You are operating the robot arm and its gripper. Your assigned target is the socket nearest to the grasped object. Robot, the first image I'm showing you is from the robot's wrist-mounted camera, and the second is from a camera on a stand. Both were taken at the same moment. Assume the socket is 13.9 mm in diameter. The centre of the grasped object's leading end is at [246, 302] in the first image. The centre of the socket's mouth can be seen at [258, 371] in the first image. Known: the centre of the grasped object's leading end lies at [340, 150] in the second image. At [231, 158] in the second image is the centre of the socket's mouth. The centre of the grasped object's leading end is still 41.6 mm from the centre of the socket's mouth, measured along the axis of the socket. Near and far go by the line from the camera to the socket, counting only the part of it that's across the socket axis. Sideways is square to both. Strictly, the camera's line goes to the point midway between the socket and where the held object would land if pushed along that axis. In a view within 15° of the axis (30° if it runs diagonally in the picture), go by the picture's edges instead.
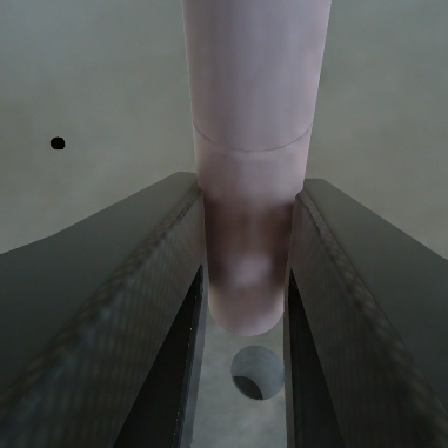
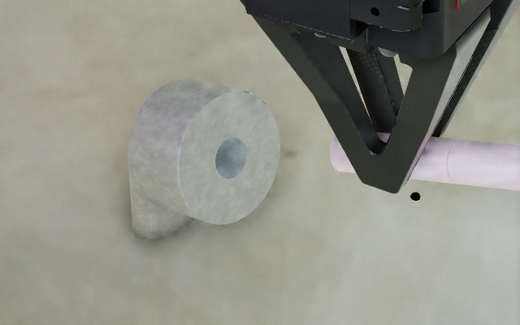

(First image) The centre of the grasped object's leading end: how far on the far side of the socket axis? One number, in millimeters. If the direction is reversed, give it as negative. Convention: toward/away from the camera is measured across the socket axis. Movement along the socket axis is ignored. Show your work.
The first image: leading end at [246, 302], socket at [258, 371]
The second image: leading end at [340, 150], socket at [231, 158]
Let g be the gap along the axis, d the offset away from the first image's camera, and s the offset to the right in the first image
s ≈ -8.9 mm
In the first image it looks 8.4 mm out along the axis: 0.42 g + 0.9 d + 0.08 s = 8.4
In the second image it looks 32.5 mm out along the axis: 0.68 g + 0.22 d - 0.7 s = 32.5
Solving: g = 41.6 mm, d = -9.3 mm
Final answer: -9.3
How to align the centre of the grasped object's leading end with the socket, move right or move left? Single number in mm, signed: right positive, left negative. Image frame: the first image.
+8.9
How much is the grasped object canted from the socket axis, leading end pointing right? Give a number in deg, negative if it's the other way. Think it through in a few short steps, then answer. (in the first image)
Leading end at [246, 302]
50 mm back along its center line: [254, 41]
If it were straight, that would be at [359, 56]
The difference has a component of 95.4 px left
At about 10.2 px/mm, that's 95.4 / 10.2 = 9.4 mm
Its rear end leans asin(9.4 / 50) = 11° that way, so its leading end points right
Final answer: +11
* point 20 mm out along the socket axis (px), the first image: [279, 338]
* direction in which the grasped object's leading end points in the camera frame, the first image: [-0.01, 0.65, 0.76]
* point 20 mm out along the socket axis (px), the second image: [272, 169]
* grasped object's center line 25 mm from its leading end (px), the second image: [409, 156]
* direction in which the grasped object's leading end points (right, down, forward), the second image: [-0.80, -0.08, 0.59]
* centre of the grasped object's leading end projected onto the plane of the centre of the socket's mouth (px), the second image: [252, 128]
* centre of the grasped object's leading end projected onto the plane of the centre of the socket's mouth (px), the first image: [208, 384]
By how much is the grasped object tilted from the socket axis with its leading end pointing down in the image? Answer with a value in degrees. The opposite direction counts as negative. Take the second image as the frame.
+7
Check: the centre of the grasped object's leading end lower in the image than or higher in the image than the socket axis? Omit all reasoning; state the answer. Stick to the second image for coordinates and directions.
higher
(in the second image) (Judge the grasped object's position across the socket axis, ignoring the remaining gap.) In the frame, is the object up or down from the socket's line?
It's up from the line in the frame.
